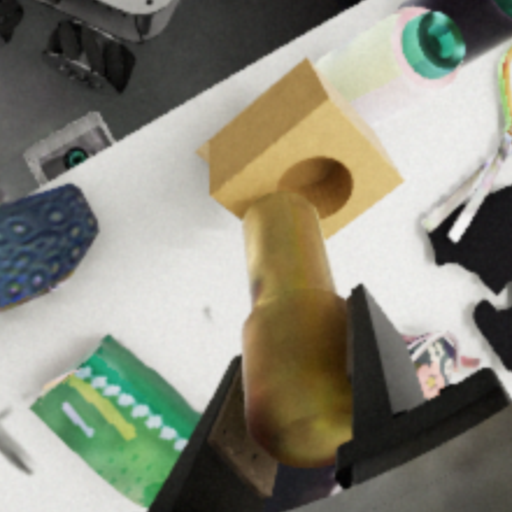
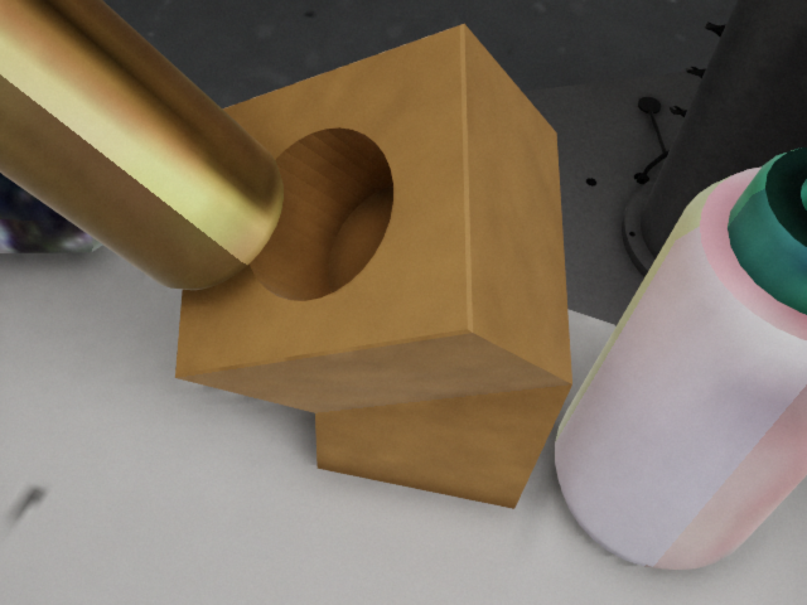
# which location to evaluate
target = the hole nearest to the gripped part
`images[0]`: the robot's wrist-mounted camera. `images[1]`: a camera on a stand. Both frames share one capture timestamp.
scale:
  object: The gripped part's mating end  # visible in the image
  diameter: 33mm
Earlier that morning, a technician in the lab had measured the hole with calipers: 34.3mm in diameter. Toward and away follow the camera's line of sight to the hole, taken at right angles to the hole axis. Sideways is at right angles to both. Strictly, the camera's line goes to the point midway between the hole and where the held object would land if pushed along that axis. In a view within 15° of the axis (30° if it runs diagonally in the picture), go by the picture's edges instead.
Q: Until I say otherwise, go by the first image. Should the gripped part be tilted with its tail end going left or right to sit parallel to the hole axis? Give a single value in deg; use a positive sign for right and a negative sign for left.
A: 0

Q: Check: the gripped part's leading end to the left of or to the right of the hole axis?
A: Left

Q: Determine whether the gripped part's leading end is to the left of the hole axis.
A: Yes

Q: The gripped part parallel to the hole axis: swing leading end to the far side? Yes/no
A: No

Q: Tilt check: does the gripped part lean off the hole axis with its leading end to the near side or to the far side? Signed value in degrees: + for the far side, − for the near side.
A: 11

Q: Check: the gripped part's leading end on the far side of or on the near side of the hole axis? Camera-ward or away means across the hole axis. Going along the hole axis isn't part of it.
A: Far side

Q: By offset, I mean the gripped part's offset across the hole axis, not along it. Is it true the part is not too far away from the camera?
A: No
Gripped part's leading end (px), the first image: (280, 223)
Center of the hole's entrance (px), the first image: (314, 190)
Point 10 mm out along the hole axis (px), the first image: (319, 204)
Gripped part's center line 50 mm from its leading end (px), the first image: (292, 292)
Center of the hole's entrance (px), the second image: (315, 212)
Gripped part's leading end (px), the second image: (215, 218)
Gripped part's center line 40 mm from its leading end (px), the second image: (59, 89)
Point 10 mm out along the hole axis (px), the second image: (281, 193)
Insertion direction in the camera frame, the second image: [0.51, 0.26, 0.82]
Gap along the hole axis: 5.5 mm
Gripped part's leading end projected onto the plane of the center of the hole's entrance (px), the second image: (235, 227)
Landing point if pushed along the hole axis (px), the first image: (278, 215)

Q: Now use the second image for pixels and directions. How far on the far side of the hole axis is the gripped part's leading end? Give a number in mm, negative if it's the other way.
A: 17.3
